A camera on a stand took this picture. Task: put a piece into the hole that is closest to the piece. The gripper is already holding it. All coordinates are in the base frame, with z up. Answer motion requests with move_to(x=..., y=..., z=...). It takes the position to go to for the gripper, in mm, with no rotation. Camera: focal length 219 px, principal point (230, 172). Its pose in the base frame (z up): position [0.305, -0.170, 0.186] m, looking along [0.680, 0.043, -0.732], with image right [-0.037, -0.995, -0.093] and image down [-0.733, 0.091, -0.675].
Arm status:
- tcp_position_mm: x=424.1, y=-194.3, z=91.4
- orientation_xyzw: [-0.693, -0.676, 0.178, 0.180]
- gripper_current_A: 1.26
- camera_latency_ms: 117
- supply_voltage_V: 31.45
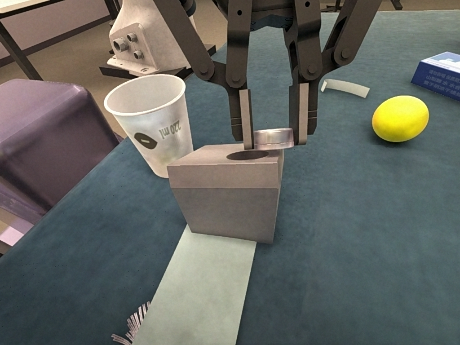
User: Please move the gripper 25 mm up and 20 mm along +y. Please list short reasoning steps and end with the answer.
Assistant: Now at x=424.1, y=-194.3, z=91.4
Move by x=0.0, y=20.0, z=25.0
x: 424.1 + 0.0 = 424.1
y: -194.3 + 20.0 = -174.3
z: 91.4 + 25.0 = 116.4
=> move_to(x=424.1, y=-174.3, z=116.4)
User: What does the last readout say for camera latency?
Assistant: 117 ms
